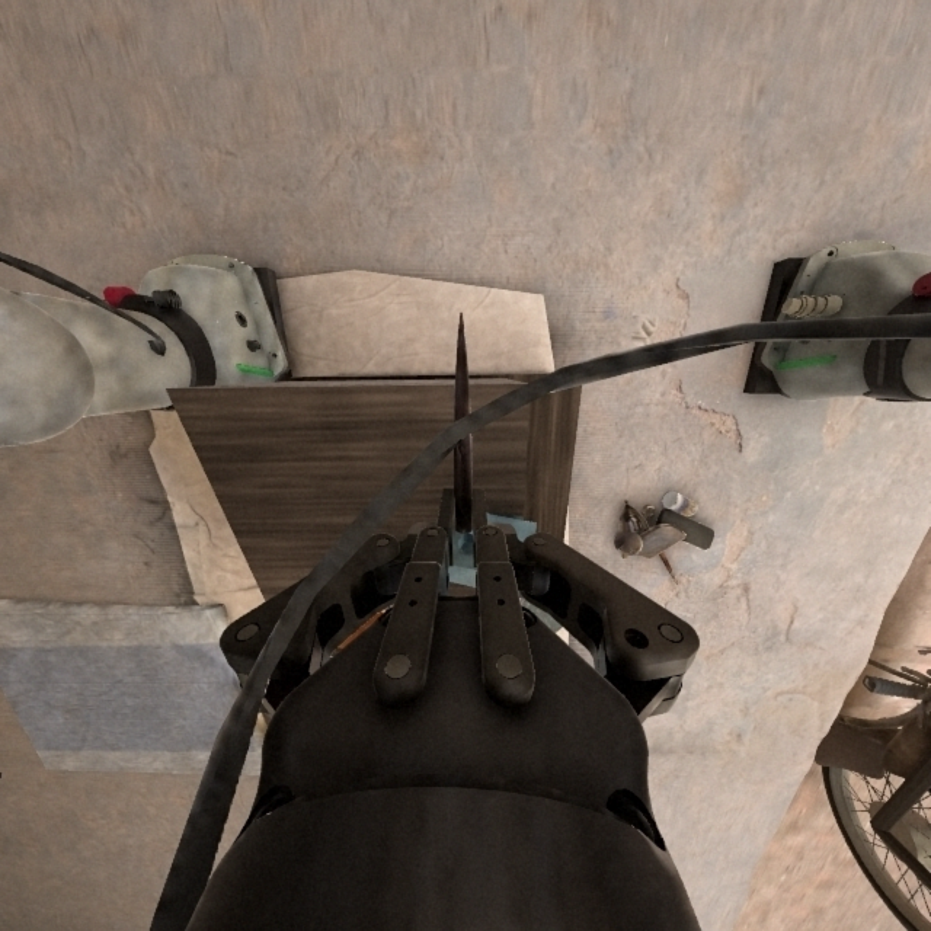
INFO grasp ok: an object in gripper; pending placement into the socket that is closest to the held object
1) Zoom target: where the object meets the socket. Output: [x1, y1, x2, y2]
[400, 440, 560, 600]
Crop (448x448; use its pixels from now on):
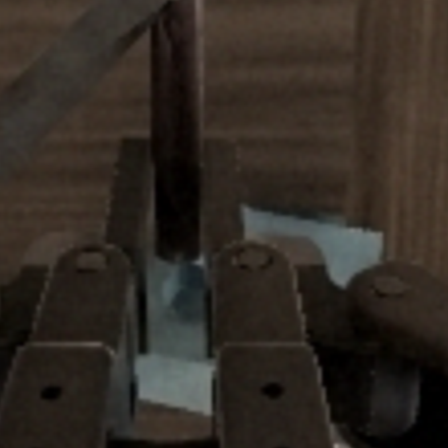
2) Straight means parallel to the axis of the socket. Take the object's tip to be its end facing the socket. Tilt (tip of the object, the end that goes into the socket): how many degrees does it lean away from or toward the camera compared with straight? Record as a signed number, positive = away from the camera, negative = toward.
-19°
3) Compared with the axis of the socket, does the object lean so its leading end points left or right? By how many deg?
left, 1 deg
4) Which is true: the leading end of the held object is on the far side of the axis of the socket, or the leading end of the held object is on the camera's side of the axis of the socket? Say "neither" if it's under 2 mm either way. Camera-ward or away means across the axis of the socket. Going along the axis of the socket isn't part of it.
camera's side
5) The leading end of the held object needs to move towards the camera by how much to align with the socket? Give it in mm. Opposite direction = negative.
-5.1
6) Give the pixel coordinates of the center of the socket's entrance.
[197, 291]
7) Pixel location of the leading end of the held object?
[178, 246]
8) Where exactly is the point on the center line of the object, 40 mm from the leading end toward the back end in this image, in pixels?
[177, 66]
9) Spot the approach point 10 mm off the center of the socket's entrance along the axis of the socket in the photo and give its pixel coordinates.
[197, 268]
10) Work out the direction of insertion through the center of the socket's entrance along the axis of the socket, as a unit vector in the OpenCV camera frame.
[0.01, 0.68, 0.73]
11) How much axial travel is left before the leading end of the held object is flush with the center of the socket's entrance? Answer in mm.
26.9 mm
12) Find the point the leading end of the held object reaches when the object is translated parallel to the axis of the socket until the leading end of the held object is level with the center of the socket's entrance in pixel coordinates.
[180, 312]
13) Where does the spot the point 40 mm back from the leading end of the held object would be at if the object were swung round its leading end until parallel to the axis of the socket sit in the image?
[174, 115]
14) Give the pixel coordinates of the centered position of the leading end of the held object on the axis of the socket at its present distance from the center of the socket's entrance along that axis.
[196, 224]
